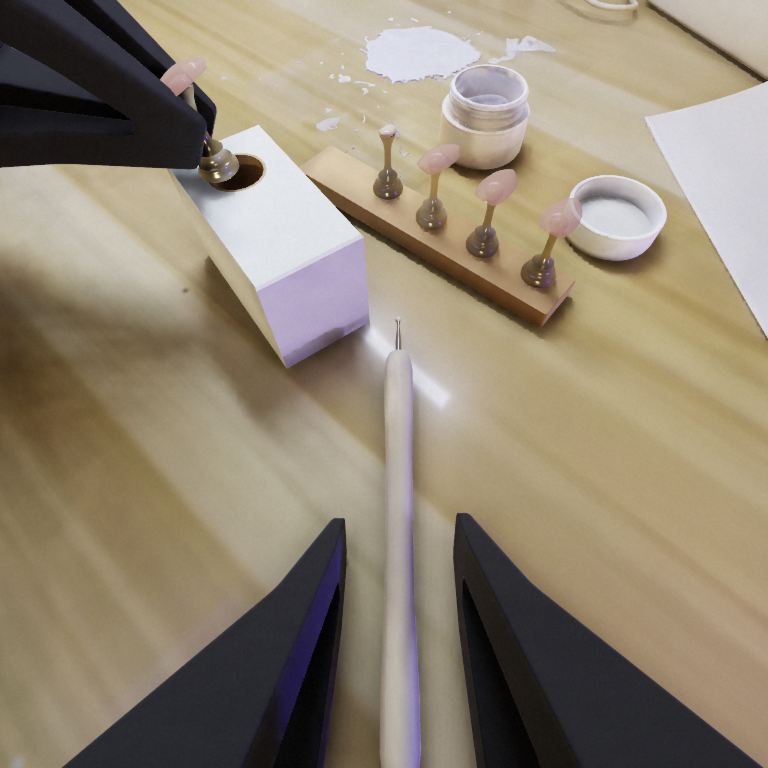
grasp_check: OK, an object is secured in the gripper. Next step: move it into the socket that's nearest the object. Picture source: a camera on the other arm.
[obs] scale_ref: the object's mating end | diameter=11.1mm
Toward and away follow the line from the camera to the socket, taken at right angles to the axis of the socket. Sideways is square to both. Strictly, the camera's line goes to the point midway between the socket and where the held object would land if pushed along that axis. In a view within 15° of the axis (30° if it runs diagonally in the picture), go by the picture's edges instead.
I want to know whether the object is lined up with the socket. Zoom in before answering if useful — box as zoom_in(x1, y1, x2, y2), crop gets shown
zoom_in(80, 40, 330, 290)
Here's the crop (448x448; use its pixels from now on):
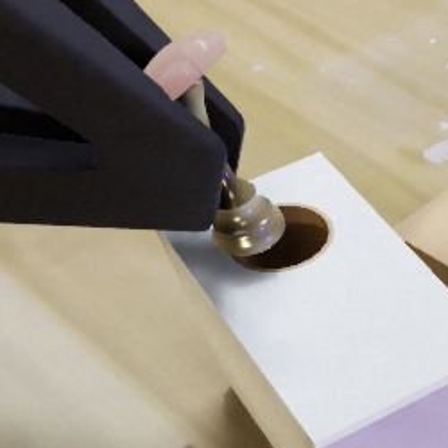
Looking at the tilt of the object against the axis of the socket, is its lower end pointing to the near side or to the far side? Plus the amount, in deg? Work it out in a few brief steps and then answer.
If it were straight, the object would be seen about 56° from end-on
It's seen about 59° from end-on
Its top leans 59 - 56 = 3° to the far side, so its lower end points to the near side
=> 3° to the near side
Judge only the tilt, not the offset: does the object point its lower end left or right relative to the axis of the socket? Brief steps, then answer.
Lower end at (251, 234)
20 mm back along its center line: (189, 102)
If it were straight, that would be at (202, 103)
The difference has a component of 12.2 px left
At about 7.56 px/mm, that's 12.2 / 7.56 = 1.6 mm
Its top leans asin(1.6 / 20) = 5° that way, so its lower end points right
=> right
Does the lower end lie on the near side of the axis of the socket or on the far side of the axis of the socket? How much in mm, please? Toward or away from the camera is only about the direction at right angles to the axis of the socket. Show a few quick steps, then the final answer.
Lower end at (251, 234), socket at (280, 236)
Gap along the axis ≈ 3.1 mm
Pushed straight in, it lands at (257, 251)
Its miss has a component of 8.8 px to the near side
Scale that way ≈ 4.02 px/mm
Offset = 8.8 / 4.02 = 2.2 mm
=> 2.2 mm to the near side
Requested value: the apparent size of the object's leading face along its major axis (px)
72
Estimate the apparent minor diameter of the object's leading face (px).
42
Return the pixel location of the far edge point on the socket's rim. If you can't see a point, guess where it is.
(270, 207)
